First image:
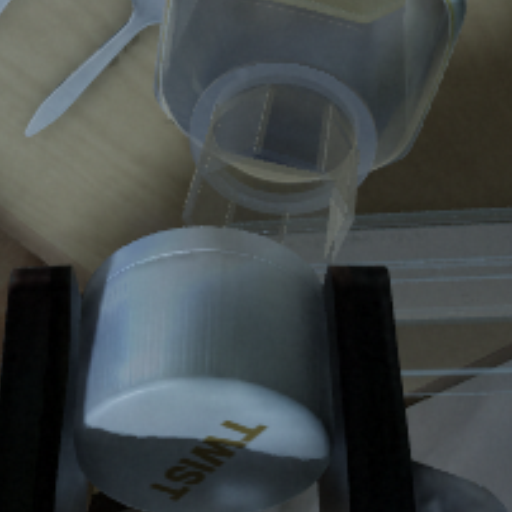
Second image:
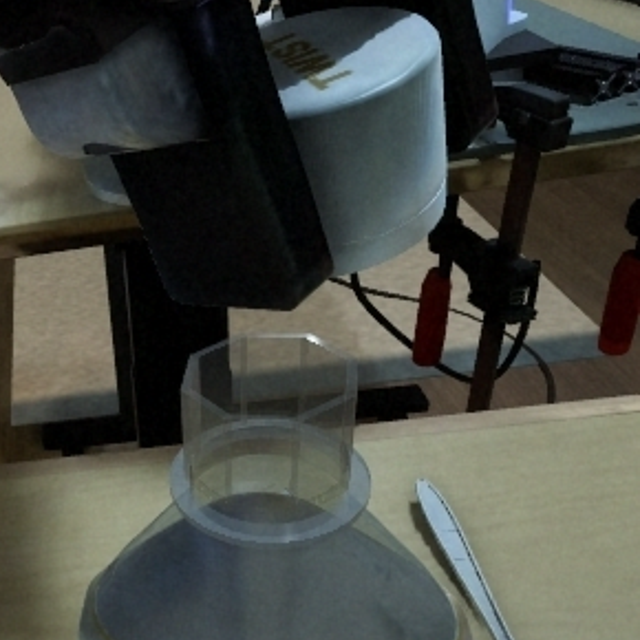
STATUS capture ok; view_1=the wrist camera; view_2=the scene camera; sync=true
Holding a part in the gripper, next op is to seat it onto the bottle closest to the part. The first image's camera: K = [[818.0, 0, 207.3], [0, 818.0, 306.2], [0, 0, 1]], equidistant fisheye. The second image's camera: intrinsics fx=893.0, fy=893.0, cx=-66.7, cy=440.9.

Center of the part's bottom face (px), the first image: (202, 318)
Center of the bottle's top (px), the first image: (266, 218)
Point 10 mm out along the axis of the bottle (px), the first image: (256, 263)
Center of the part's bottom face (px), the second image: (315, 211)
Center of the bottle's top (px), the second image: (267, 373)
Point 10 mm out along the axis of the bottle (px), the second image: (268, 316)
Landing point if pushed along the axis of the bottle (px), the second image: (307, 365)
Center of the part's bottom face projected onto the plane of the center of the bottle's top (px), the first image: (233, 197)

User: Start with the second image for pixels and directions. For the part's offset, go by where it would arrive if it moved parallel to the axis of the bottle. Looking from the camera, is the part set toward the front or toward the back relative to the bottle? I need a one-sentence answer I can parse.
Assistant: It is set toward the back.

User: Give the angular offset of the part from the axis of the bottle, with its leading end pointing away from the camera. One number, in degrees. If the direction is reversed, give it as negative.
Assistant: 8

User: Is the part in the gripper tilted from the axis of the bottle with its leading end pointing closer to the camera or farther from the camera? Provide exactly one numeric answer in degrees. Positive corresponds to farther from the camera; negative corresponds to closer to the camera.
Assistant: 8

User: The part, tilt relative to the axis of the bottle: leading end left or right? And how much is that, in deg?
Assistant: 6 deg right

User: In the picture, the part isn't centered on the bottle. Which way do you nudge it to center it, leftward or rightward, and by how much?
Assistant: Leftward, 5.6 mm

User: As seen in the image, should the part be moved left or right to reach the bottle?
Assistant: Left
